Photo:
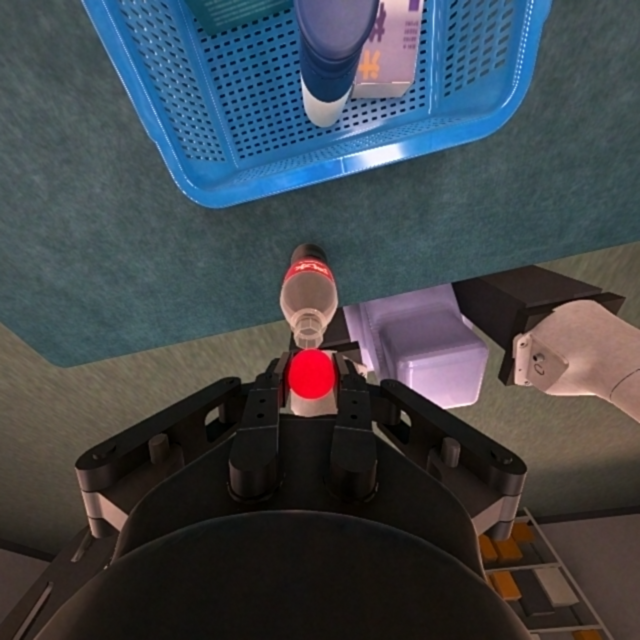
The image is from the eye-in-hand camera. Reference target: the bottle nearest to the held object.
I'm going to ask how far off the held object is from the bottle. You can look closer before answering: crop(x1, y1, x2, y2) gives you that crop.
crop(230, 310, 340, 420)
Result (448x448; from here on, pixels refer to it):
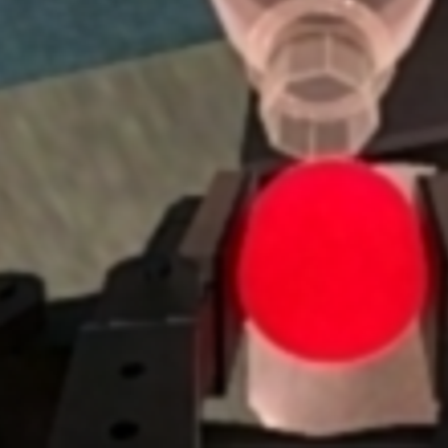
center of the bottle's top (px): (319, 117)
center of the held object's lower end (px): (333, 234)
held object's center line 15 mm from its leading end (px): (332, 279)
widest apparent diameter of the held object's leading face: 170 px
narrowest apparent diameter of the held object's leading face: 154 px
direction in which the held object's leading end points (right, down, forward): [-0.03, -0.25, 0.97]
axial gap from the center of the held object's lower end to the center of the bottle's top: 30.6 mm
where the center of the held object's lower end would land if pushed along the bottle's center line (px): (334, 126)

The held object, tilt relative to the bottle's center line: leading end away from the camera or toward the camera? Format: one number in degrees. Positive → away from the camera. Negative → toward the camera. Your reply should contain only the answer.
17

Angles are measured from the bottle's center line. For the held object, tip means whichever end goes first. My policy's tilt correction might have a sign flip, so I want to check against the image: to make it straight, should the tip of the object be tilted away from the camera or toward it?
The tip should be tilted toward the camera.
